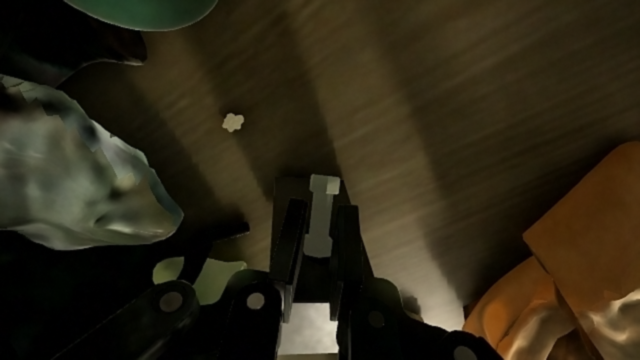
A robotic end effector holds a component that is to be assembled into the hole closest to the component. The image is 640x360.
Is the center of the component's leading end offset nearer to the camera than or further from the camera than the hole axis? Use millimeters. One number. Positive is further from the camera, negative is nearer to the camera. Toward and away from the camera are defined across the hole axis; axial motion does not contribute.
-3.6
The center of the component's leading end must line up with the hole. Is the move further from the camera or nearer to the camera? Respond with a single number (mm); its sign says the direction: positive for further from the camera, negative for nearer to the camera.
+3.6
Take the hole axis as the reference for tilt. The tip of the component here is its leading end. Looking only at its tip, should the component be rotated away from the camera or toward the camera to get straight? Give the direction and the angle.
Away from the camera, 30°
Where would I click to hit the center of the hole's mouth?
(320, 253)
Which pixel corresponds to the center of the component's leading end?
(316, 253)
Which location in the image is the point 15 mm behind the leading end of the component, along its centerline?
(321, 214)
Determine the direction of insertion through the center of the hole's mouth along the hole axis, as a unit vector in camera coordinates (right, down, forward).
[-0.12, 0.85, 0.51]
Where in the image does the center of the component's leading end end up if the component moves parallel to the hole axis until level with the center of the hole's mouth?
(315, 259)
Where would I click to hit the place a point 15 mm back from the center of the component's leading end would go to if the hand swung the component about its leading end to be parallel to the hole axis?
(321, 222)
